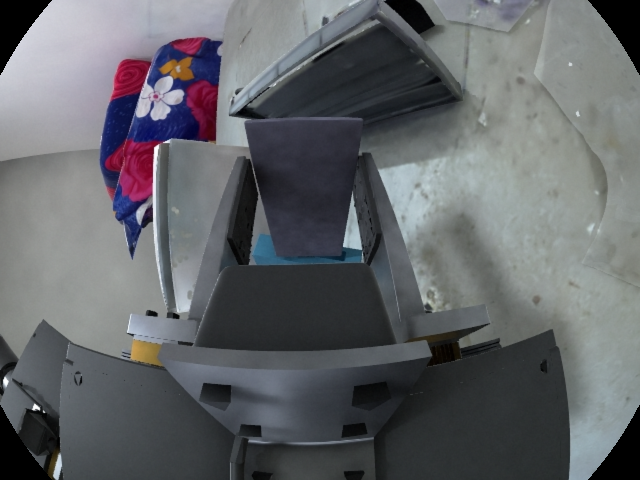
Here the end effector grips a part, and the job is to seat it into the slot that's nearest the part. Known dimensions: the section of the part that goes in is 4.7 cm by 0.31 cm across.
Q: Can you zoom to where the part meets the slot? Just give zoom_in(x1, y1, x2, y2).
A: zoom_in(150, 50, 410, 310)
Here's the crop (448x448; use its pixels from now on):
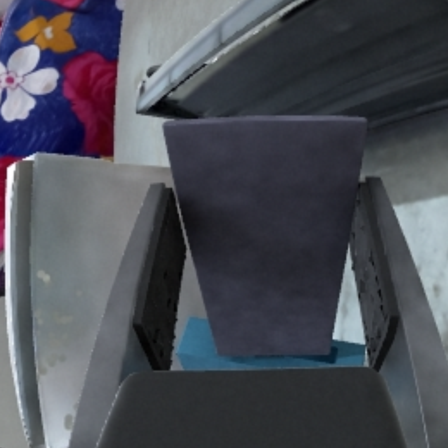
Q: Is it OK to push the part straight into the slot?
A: No. Twist the part 12° clockwise, as seen from its tail end. Move the part 5.2 mm away from the camera. Then slide it straight in.
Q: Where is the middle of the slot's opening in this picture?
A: [277, 346]
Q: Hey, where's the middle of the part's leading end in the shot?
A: [273, 353]
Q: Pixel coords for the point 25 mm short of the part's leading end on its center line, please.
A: [271, 320]
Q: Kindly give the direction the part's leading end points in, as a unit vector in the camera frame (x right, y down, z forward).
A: [-0.02, 0.54, 0.84]
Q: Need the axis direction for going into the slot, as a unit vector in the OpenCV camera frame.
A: [-0.01, 0.53, 0.85]
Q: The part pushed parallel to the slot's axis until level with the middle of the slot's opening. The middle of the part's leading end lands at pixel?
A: [273, 357]
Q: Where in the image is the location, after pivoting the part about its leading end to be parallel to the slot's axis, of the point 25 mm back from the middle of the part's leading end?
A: [271, 320]
